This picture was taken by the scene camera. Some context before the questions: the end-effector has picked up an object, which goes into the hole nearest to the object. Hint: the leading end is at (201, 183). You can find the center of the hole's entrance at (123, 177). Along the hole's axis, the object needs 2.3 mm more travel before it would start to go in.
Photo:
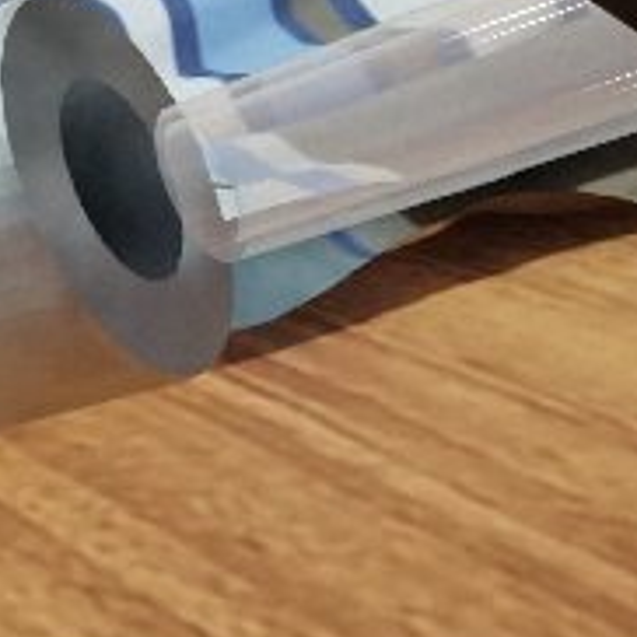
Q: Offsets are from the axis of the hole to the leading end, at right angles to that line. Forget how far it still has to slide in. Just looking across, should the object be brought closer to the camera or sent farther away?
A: closer
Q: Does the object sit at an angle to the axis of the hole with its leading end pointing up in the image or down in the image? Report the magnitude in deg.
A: 0 degrees
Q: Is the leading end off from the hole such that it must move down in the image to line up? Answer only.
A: no
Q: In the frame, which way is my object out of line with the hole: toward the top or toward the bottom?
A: bottom
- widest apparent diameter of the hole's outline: 219 px
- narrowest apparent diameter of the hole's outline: 95 px
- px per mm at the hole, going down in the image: 16.1
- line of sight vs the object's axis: 68 degrees
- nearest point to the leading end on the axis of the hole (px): (157, 165)
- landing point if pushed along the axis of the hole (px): (168, 195)
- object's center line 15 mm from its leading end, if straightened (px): (444, 99)
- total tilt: 0 degrees
